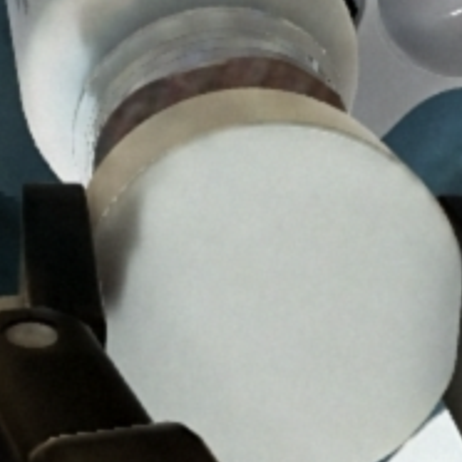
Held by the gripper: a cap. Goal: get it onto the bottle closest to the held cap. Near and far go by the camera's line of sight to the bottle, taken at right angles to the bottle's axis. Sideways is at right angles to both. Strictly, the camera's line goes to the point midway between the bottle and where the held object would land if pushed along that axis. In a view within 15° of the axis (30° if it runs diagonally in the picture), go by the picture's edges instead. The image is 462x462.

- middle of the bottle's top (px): [229, 176]
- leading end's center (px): [246, 263]
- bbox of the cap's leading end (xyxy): [66, 87, 426, 432]
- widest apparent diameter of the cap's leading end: 362 px
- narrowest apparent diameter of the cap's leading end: 342 px
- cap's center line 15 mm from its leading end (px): [268, 307]
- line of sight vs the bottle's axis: 36 degrees
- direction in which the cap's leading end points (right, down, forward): [0.02, -0.15, 0.99]
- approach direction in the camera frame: [-0.06, -0.46, 0.89]
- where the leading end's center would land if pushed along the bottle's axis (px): [218, 184]
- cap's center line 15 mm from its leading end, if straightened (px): [275, 344]
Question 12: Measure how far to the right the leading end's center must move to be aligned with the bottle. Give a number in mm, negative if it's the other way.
+2
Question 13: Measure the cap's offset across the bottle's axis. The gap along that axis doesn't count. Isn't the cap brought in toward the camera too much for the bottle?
No
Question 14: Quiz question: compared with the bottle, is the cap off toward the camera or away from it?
Away from it
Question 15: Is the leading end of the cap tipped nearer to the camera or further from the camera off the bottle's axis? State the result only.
further
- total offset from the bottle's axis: 2 mm
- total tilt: 19 degrees
